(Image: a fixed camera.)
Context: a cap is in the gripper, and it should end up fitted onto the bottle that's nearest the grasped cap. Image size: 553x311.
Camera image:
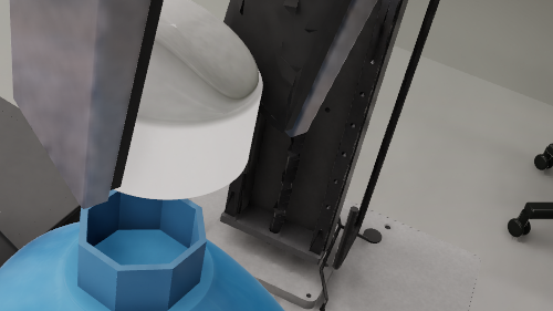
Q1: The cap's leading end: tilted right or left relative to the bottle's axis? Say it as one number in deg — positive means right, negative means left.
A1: 1
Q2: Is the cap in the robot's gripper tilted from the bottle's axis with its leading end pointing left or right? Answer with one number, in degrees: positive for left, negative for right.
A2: -1
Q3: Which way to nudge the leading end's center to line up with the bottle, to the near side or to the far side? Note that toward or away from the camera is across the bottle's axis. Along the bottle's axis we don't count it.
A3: Far side
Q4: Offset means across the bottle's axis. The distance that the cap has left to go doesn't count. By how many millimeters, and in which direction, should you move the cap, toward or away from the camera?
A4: 1.9 mm away from the camera
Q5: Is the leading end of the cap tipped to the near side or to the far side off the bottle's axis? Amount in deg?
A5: 1° to the near side
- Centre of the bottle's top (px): (143, 224)
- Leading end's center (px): (164, 143)
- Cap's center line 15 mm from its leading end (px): (169, 74)
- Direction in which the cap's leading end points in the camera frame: [-0.21, 0.81, 0.55]
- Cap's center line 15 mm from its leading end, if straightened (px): (171, 75)
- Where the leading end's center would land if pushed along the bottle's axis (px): (155, 231)
